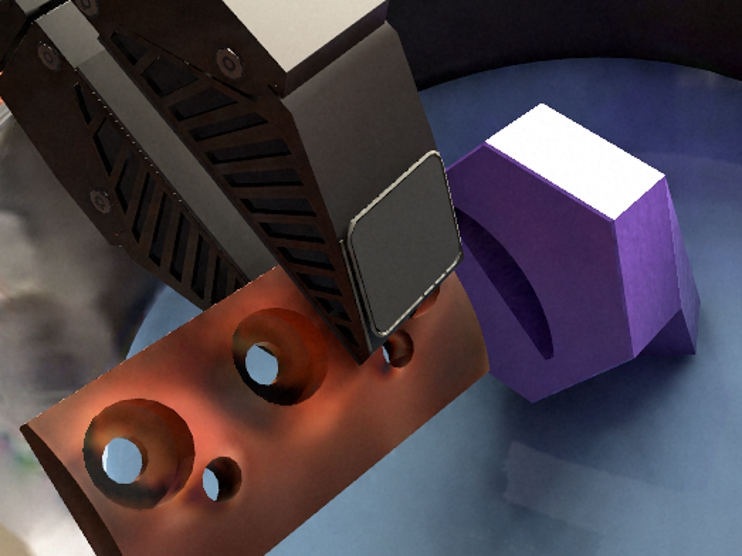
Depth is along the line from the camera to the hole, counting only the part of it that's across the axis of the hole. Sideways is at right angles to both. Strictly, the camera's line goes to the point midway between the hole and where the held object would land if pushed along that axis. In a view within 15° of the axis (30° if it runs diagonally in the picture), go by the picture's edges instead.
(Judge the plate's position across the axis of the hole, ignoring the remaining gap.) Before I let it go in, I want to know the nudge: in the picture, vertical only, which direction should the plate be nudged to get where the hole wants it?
Down
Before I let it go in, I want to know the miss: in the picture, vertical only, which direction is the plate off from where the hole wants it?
Up
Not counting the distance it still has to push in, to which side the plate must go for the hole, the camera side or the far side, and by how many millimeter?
To the far side, 16.9 mm.
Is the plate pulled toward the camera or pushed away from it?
pulled
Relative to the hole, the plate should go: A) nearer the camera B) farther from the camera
B
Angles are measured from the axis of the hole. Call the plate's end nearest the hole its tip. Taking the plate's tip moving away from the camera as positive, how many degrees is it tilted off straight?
-5.1°
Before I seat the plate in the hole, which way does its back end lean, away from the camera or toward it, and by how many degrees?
Away from the camera, by 5.1 degrees.
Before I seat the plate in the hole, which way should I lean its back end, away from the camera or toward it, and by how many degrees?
Toward the camera, by 5.1 degrees.
